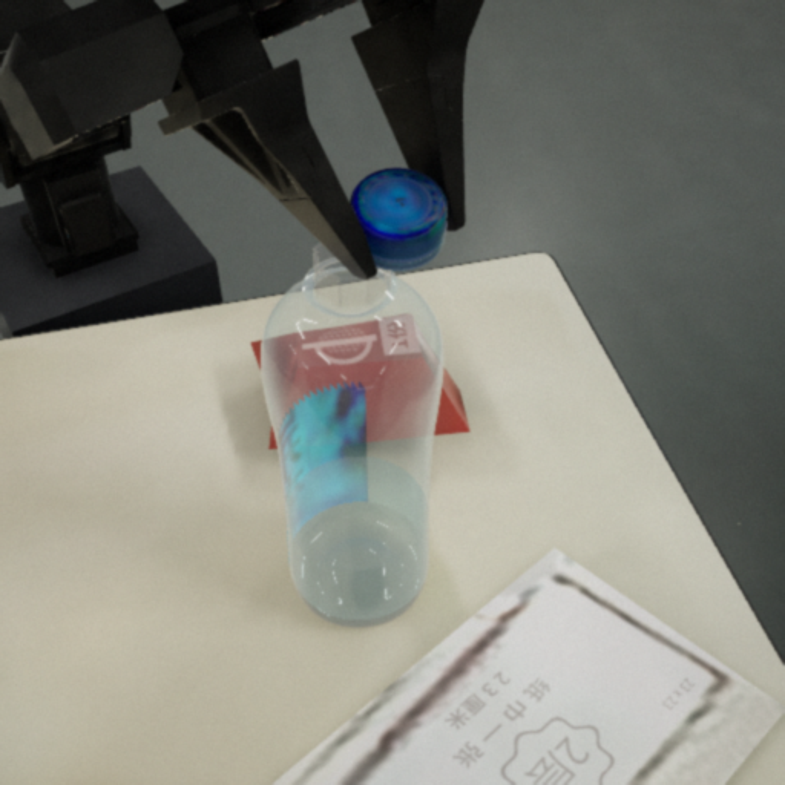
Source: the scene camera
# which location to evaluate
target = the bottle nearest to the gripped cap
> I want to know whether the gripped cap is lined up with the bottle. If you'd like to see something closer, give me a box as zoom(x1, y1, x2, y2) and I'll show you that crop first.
zoom(280, 110, 530, 360)
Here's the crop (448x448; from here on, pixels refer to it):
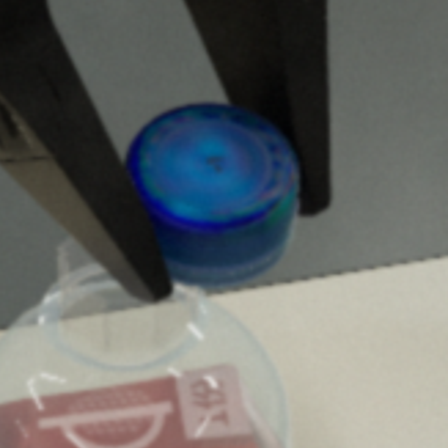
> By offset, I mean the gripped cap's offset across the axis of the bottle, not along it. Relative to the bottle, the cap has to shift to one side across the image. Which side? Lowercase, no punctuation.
left
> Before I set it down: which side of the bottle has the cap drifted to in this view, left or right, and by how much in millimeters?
Right, 15.4 millimeters
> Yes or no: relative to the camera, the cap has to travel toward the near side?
Yes
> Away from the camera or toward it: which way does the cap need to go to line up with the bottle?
toward
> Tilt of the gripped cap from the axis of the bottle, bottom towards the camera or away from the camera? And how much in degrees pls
13.8° away
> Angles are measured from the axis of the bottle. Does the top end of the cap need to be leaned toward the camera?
No
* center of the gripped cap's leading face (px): (208, 221)
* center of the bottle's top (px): (126, 259)
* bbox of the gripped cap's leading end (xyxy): [122, 156, 294, 289]
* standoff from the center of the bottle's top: 6.0 mm
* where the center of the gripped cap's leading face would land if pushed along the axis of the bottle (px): (208, 247)
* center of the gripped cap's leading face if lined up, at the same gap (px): (125, 233)
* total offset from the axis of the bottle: 15.8 mm
